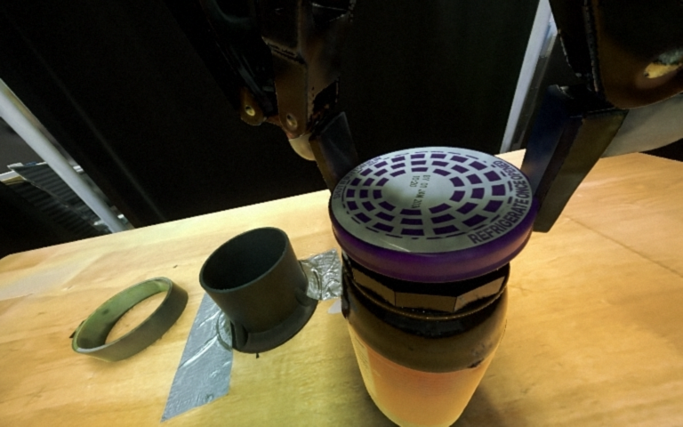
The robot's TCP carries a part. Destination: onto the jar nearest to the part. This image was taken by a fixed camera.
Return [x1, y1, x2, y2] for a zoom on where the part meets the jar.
[260, 10, 620, 370]
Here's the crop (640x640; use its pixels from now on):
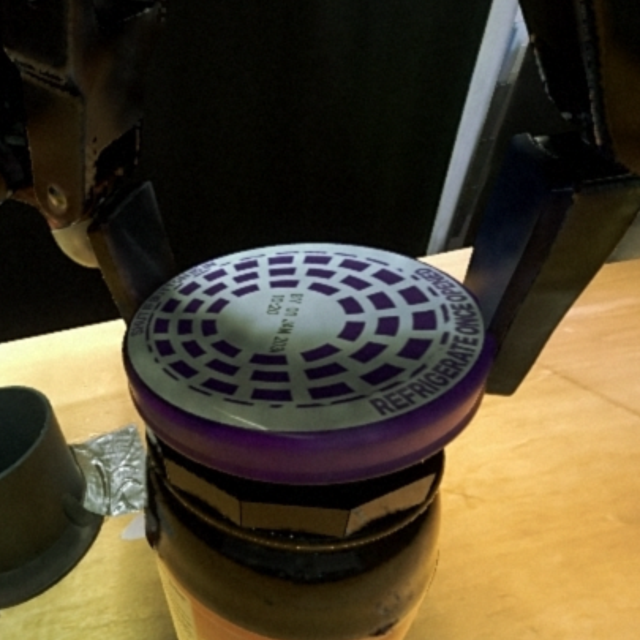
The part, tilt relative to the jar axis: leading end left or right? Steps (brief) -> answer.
Leading end at (277, 347)
10 mm back along its center line: (277, 308)
If it were straight, that would be at (279, 305)
The difference has a component of 2.0 px left
At about 5.32 px/mm, that's 2.0 / 5.32 = 0.4 mm
Its tail end leans asin(0.4 / 10) = 2° that way, so its leading end points right
So: Right
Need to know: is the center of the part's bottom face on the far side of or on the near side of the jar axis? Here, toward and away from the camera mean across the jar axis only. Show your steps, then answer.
Leading end at (277, 347), jar at (277, 384)
Gap along the axis ≈ 6.7 mm
Pushed straight on, it lands at (276, 372)
Its miss has a component of 12.0 px to the far side
Scale that way ≈ 2.74 px/mm
Offset = 12.0 / 2.74 = 4.4 mm
So: Far side
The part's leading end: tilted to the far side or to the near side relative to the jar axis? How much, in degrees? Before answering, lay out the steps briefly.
If it were straight, the part would be seen about 57° from end-on
It's seen about 52° from end-on
Its tail end leans 57 - 52 = 5° to the near side, so its leading end points to the far side
So: Far side, 5 degrees
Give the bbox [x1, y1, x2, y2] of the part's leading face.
[129, 274, 484, 487]
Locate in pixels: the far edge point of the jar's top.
(280, 317)
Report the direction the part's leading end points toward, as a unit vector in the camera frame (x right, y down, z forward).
[0.23, 0.76, 0.60]
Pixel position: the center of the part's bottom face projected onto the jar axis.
(278, 359)
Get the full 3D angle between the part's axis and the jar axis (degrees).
6 degrees
